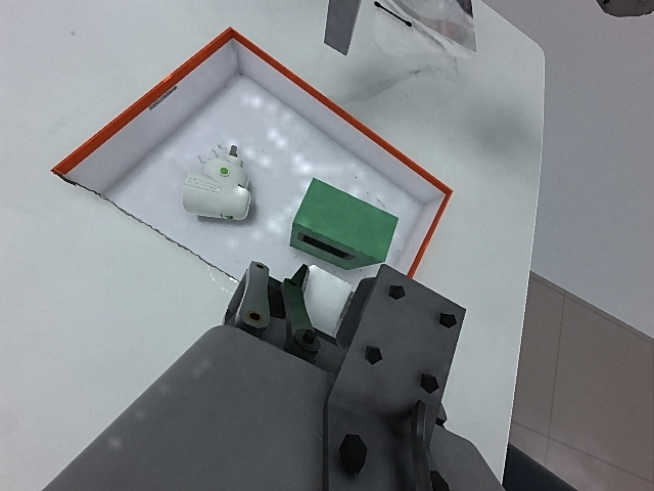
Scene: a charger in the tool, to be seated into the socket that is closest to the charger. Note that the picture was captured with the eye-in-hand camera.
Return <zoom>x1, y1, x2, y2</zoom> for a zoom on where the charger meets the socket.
<zoom>280, 230, 400, 350</zoom>
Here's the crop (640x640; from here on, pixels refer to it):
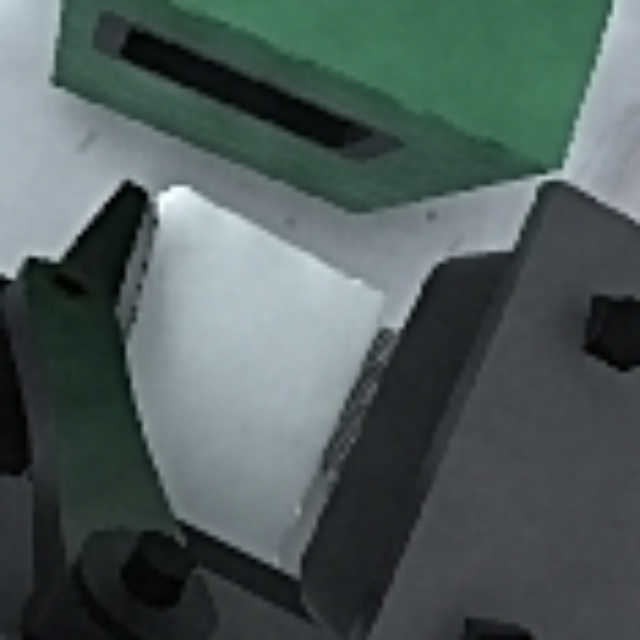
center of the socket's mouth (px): [241, 93]
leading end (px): [272, 244]
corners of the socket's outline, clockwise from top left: [130, 25], [377, 133], [336, 151], [117, 56]
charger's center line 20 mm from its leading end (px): [220, 351]
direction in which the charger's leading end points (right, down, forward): [0.44, -0.85, 0.29]
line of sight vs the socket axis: 76°
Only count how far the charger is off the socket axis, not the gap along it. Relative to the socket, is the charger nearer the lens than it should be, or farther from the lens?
Farther
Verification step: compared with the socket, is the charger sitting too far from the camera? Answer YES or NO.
YES
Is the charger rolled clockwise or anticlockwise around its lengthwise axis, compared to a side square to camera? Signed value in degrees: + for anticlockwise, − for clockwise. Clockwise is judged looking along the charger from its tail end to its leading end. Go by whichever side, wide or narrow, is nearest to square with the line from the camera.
-12
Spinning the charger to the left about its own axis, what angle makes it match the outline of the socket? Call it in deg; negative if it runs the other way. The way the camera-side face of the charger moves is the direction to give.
1
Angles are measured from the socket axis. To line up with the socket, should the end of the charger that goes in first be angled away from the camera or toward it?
toward
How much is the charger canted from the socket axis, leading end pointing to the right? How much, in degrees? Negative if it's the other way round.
5
